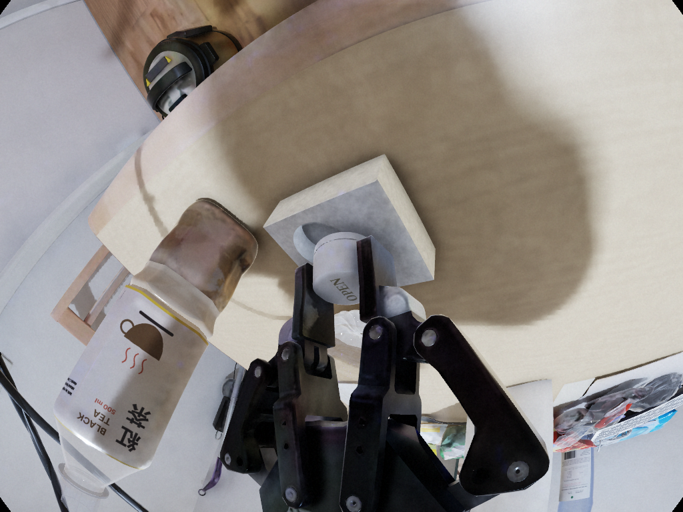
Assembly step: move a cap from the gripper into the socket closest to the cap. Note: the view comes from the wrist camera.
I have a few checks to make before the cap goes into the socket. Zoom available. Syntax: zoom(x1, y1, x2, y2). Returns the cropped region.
zoom(260, 170, 430, 340)
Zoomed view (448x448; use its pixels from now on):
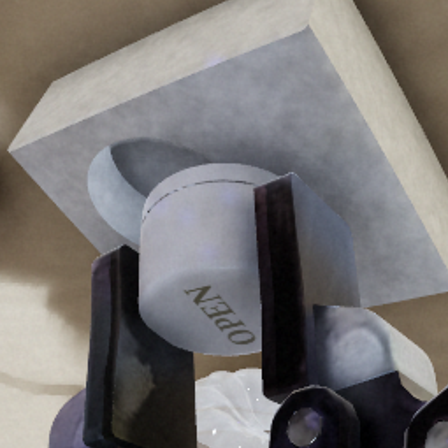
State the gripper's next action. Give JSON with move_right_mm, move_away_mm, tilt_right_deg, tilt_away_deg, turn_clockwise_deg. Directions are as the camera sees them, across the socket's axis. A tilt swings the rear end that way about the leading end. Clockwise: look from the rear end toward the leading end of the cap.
{"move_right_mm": -12.5, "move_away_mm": 5.8, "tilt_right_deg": -14, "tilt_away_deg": -1, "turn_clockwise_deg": 0}
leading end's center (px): (225, 219)
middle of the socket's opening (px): (162, 200)
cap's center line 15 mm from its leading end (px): (223, 286)
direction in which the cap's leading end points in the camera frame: [0.03, -0.79, 0.62]
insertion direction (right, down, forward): [0.25, -0.71, 0.66]
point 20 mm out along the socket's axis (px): (130, 277)
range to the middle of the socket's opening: 14.9 cm
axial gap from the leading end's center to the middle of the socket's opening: 4 mm
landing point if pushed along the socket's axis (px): (230, 204)
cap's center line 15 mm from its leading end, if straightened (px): (204, 280)
